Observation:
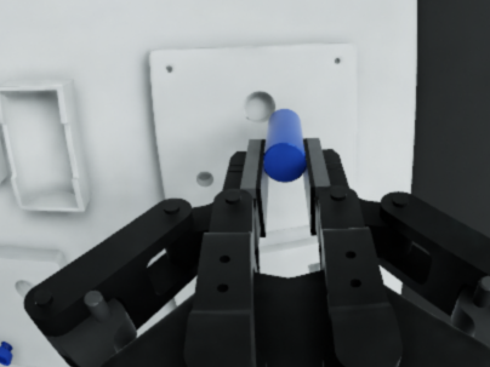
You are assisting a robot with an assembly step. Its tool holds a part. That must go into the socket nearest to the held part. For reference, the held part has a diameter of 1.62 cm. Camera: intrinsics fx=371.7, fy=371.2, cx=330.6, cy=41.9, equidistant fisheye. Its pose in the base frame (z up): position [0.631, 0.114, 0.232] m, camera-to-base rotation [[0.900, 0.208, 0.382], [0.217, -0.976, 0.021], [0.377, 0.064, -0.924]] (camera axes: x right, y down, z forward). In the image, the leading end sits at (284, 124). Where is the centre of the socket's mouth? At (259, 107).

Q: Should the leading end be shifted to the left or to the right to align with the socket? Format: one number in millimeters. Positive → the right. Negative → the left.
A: -9.1
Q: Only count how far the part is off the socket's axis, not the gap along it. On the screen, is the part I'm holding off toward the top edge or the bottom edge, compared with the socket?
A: bottom
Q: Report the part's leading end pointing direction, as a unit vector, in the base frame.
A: [0.25, 0.07, -0.96]
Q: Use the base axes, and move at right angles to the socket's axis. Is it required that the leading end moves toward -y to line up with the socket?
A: No
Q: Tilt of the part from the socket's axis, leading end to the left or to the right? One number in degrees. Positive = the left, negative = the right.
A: -15.3
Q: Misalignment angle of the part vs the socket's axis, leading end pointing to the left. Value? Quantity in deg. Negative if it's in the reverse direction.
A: -15.3
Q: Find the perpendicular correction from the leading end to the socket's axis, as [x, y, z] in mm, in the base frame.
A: [-10.0, 3.0, 0.0]
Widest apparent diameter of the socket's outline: 33 px
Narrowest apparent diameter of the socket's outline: 31 px
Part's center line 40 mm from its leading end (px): (284, 154)
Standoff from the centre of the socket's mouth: 16.8 mm
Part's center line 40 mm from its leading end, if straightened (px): (311, 151)
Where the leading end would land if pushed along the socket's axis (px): (276, 115)
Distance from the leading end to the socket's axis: 10.5 mm
